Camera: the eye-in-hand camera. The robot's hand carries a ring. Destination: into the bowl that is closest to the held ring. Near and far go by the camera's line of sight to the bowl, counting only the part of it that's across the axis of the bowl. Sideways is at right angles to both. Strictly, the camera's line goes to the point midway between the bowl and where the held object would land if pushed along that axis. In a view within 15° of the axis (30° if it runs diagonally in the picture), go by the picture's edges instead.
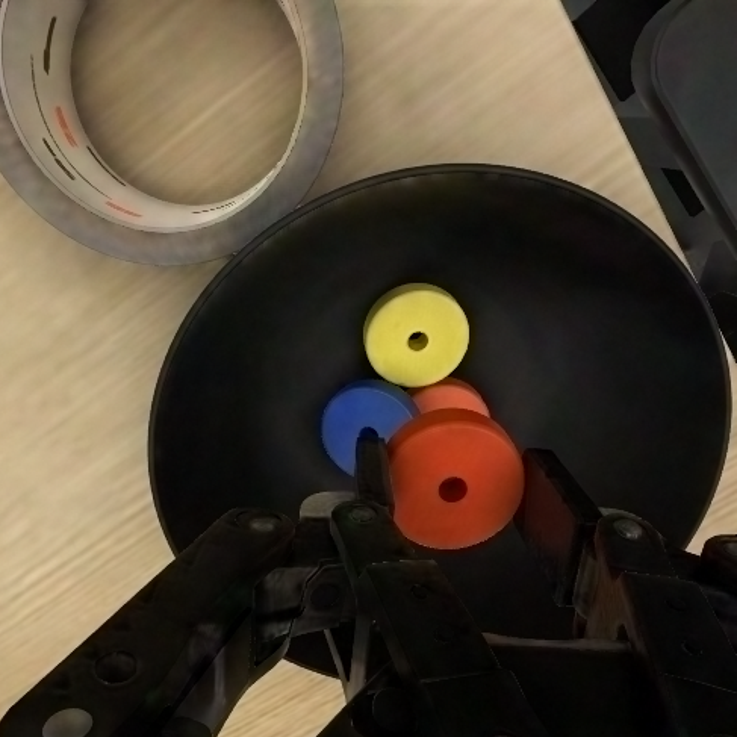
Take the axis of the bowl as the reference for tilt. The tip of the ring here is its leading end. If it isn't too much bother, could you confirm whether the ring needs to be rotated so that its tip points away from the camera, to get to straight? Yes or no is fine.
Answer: No
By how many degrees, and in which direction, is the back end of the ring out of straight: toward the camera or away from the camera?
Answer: 3°, toward the camera
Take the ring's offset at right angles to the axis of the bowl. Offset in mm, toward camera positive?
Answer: 10 mm
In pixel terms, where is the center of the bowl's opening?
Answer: [446, 471]
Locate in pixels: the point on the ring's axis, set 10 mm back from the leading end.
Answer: [452, 488]
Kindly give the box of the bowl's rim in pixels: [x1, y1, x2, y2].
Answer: [154, 173, 726, 683]
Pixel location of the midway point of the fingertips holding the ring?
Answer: [448, 474]
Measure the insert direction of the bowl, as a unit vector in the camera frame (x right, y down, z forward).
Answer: [-0.07, -0.39, 0.92]
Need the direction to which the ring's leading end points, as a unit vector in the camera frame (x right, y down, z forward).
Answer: [-0.03, -0.36, 0.93]
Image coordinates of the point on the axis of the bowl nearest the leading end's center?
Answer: [458, 498]
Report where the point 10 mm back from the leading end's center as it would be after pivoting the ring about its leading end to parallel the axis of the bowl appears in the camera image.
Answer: [454, 489]
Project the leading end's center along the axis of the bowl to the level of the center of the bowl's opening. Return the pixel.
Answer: [435, 443]
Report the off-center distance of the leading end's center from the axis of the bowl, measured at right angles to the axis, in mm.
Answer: 10 mm
